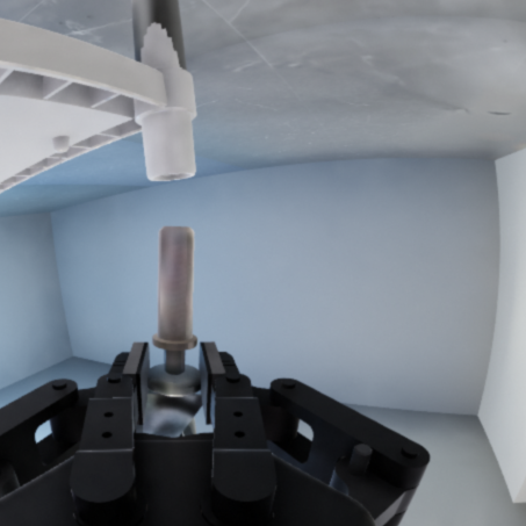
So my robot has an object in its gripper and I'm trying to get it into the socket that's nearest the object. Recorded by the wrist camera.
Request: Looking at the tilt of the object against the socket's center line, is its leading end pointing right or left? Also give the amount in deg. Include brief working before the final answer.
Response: Leading end at (176, 226)
50 mm back along its center line: (172, 344)
If it were straight, that would be at (188, 343)
The difference has a component of 15.7 px left
At about 2.31 px/mm, that's 15.7 / 2.31 = 6.8 mm
Its rear end leans asin(6.8 / 50) = 8° that way, so its leading end points right
Answer: right, 8°
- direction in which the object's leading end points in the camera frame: [0.04, -0.97, -0.23]
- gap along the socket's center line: 21.0 mm
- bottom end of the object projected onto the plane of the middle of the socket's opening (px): (171, 176)
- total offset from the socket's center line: 2.2 mm
